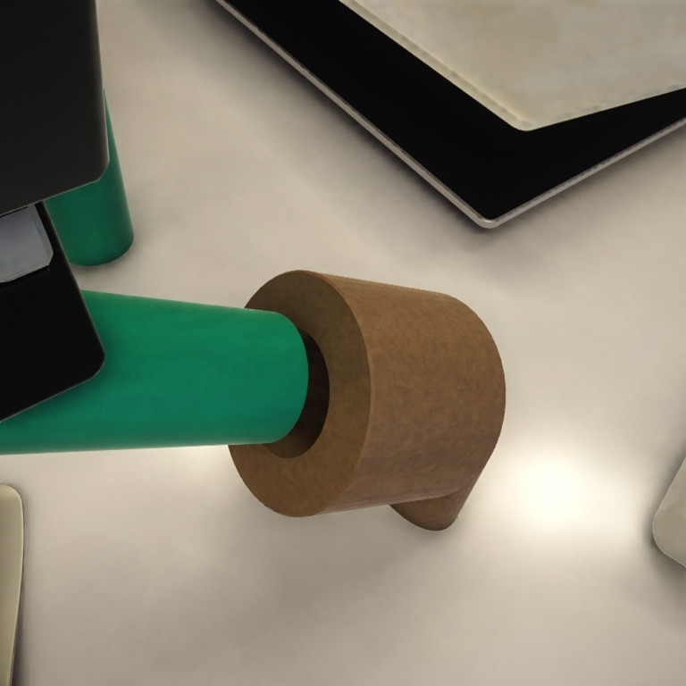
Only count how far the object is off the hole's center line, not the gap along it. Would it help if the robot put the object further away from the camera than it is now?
Yes
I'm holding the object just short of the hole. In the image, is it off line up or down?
up
